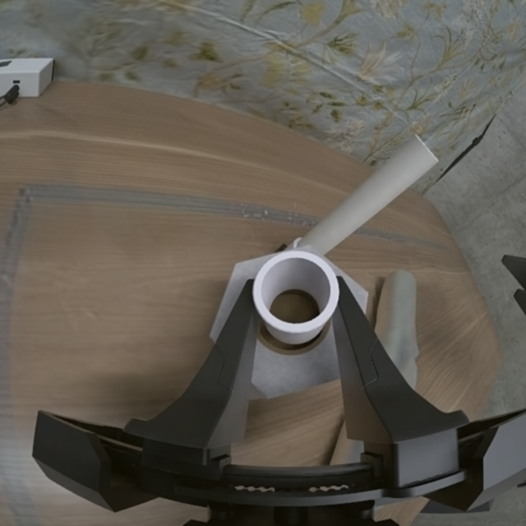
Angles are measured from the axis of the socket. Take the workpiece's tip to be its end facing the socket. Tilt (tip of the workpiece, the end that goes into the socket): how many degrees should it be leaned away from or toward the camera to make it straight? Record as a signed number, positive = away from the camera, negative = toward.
-4°
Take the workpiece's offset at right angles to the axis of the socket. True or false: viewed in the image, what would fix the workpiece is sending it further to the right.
False
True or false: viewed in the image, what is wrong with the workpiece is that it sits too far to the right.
True
